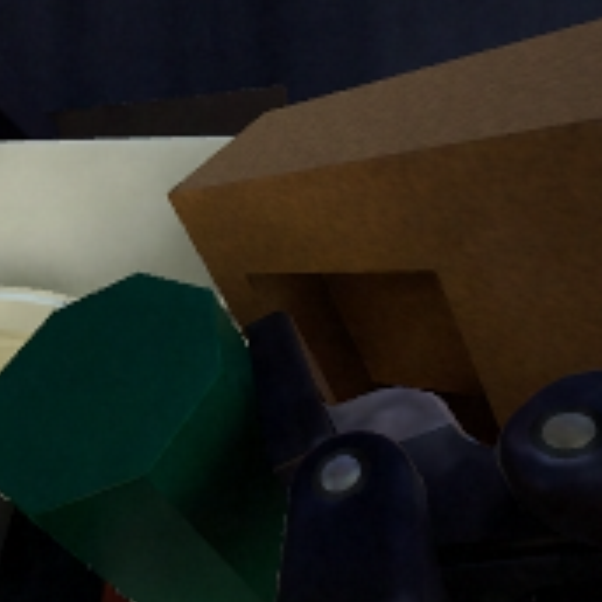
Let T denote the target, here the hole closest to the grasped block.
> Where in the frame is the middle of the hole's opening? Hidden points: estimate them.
[372, 369]

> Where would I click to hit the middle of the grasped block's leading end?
[229, 362]

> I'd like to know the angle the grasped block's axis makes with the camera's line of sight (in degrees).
70 degrees

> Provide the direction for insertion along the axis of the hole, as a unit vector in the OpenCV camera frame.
[0.66, -0.61, 0.44]

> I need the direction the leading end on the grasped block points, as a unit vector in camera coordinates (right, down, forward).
[0.60, -0.73, 0.33]

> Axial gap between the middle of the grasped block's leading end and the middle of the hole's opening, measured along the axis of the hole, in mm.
20.1 mm

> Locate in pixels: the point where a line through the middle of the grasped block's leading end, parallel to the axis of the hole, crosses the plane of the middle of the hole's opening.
[300, 288]

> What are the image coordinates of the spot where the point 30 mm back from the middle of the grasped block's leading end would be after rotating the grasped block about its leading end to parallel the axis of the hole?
[101, 497]

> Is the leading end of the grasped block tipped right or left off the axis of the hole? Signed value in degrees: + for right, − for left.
-6

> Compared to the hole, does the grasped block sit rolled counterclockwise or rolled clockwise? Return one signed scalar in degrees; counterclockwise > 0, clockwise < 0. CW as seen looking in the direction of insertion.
-11

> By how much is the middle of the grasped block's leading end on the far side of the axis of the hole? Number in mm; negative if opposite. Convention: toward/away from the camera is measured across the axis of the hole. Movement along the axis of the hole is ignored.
-4.6

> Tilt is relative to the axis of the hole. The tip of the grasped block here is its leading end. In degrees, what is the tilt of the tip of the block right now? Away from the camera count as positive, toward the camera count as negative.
-9°

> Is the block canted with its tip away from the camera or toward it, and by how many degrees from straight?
Tip toward the camera, 9°
